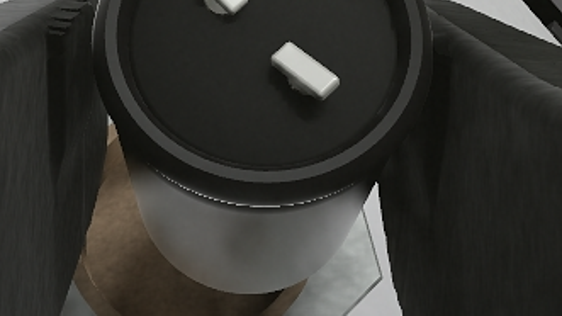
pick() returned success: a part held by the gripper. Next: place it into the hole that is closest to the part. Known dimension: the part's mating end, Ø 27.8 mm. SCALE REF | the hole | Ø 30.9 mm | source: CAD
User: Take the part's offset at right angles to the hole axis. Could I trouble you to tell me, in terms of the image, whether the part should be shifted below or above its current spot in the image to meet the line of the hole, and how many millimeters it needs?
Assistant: Below, 2.0 mm

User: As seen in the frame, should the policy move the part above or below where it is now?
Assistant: Below

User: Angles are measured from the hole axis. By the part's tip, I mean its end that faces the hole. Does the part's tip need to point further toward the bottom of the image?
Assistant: No

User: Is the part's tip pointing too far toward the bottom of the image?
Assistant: Yes

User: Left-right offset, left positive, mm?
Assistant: -6.9 mm
